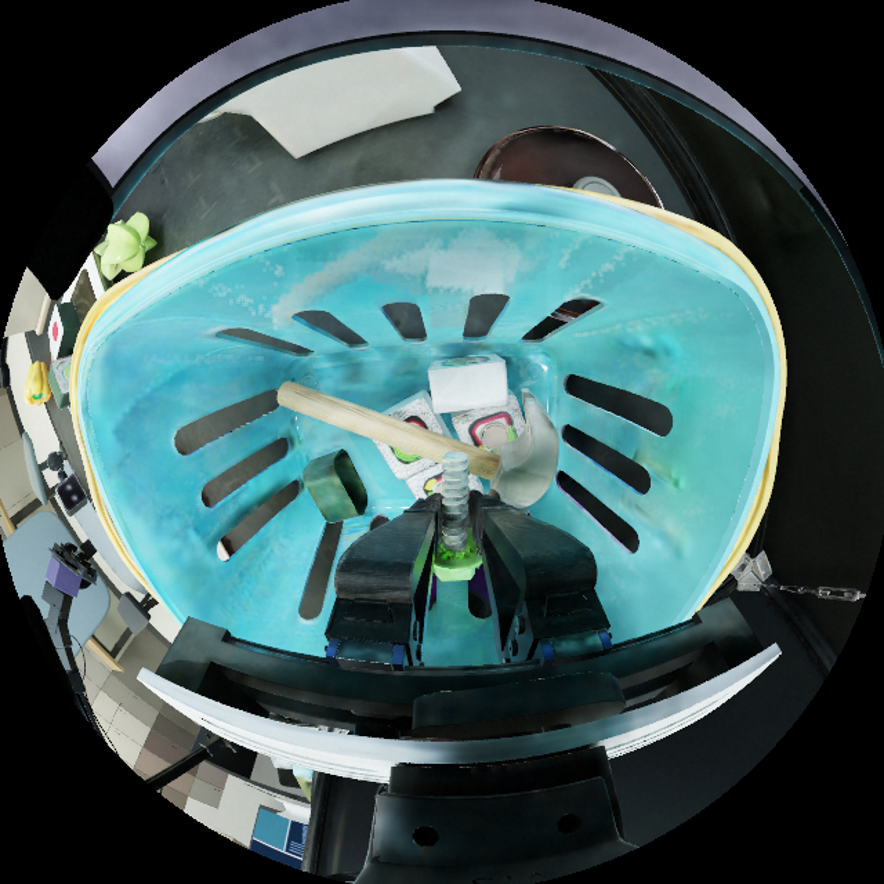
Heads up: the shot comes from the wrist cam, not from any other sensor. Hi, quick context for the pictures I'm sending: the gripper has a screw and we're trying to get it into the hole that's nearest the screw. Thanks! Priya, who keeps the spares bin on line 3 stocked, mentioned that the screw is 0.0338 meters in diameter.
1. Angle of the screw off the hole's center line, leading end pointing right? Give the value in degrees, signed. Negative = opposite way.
0

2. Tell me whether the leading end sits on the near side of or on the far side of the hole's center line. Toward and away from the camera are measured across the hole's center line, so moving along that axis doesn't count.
near side

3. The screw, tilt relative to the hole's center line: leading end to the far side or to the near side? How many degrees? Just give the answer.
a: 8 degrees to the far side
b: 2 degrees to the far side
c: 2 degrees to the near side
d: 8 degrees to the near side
c

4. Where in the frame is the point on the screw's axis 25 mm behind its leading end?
[455, 524]

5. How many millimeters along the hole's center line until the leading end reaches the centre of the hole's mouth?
57 mm

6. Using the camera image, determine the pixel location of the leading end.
[454, 564]

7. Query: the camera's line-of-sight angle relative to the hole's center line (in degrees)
38

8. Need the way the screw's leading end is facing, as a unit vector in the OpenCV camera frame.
[0.01, 0.95, 0.32]

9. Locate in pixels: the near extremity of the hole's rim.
[459, 633]

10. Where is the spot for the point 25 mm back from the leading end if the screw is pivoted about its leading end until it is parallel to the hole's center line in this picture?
[454, 525]

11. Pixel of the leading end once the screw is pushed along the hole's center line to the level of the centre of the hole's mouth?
[453, 628]

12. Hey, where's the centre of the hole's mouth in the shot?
[459, 611]
